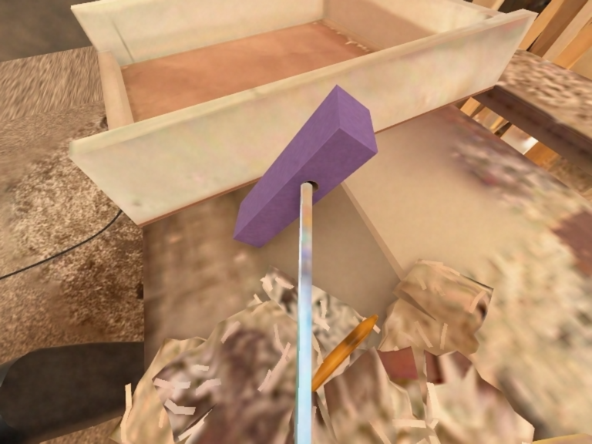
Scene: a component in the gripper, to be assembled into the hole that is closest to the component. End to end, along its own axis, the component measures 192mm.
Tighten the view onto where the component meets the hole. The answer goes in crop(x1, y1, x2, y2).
crop(250, 150, 350, 250)
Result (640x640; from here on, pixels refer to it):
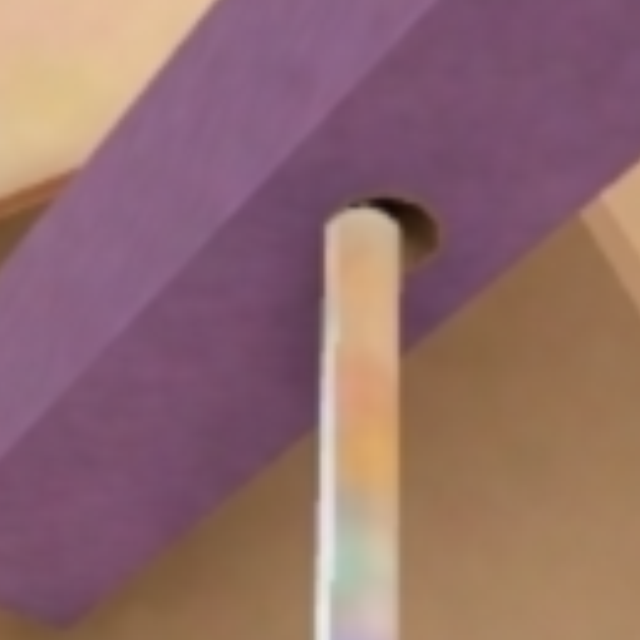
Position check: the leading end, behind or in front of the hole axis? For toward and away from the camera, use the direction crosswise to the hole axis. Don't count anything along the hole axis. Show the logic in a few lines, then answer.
Leading end at [363, 217], hole at [384, 235]
Gap along the axis ≈ 0.6 mm
Pushed straight in, it lands at [363, 212]
Its miss has a component of 22.4 px toward the viewer
Scale that way ≈ 8.0 px/mm
Offset = 22.4 / 8.0 = 2.8 mm
Final answer: In front
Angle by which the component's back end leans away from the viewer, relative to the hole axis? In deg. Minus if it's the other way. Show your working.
If it were straight, the component would be seen about 47° from end-on
It's seen about 53° from end-on
Its back end leans 53 - 47 = 6° away from the viewer, so its leading end points toward the viewer
Final answer: +6
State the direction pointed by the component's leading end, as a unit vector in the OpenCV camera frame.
[0.03, -0.88, 0.47]
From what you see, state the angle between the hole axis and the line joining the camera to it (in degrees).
47 degrees
